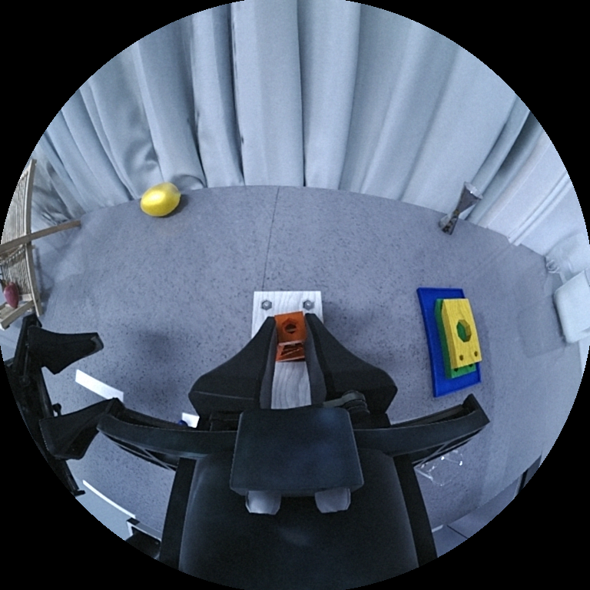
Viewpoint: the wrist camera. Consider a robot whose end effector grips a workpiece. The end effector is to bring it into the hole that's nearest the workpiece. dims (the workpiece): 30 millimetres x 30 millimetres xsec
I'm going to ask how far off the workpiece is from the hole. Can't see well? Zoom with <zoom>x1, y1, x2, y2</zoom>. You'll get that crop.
<zoom>240, 290, 340, 390</zoom>
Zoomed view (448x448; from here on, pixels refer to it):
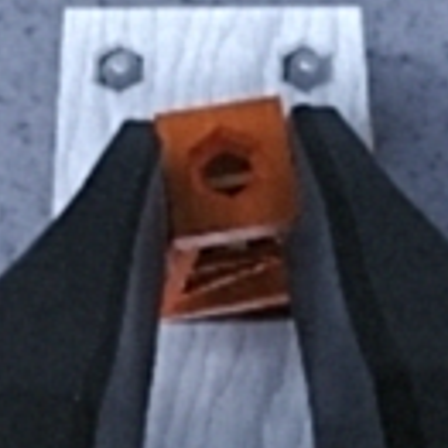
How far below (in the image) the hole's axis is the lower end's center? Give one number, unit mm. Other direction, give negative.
0
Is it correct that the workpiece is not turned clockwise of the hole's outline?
Yes
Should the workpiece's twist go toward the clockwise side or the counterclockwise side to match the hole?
clockwise
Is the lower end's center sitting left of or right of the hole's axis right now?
Right
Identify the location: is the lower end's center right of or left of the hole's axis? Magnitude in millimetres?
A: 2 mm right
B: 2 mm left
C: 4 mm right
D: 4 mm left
A
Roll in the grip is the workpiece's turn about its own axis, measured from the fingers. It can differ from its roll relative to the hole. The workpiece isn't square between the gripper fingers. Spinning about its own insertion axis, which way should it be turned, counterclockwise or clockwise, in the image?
clockwise
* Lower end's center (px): [225, 224]
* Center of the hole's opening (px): [213, 228]
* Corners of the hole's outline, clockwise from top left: [123, 140], [303, 139], [309, 318], [119, 319]
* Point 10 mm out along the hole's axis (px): [213, 215]
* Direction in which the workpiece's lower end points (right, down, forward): [-0.03, 0.40, 0.92]
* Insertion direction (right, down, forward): [-0.03, 0.42, 0.91]
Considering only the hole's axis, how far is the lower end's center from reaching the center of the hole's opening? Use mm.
Hard to tell when looking along the axis: probably 0 to 5 mm. A look from the side would settle it.
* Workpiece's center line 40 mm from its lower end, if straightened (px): [227, 160]
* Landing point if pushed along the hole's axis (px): [225, 225]
